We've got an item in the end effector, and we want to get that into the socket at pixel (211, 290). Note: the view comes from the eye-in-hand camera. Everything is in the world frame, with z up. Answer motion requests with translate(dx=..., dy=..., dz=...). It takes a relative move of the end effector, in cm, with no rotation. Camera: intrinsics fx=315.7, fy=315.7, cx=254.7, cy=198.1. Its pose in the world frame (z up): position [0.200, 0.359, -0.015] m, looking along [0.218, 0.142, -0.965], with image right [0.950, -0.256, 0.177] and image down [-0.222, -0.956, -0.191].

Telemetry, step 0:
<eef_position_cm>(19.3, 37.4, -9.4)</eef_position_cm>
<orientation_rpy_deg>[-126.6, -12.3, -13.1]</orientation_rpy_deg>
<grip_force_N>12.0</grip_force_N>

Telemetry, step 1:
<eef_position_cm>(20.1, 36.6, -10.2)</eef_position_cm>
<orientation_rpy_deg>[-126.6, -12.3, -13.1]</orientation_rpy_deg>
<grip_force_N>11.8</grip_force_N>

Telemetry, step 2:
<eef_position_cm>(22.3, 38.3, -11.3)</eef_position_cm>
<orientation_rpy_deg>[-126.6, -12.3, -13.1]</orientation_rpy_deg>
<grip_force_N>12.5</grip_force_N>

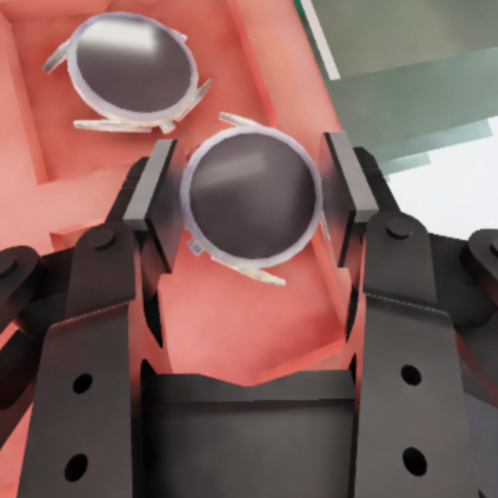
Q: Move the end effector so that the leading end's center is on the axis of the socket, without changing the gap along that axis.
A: translate(dx=-2.0, dy=-2.7, dz=0.0)

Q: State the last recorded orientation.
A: [-126.6, -12.3, -13.1]

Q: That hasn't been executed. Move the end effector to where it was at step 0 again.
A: translate(dx=-3.0, dy=-0.9, dz=1.9)
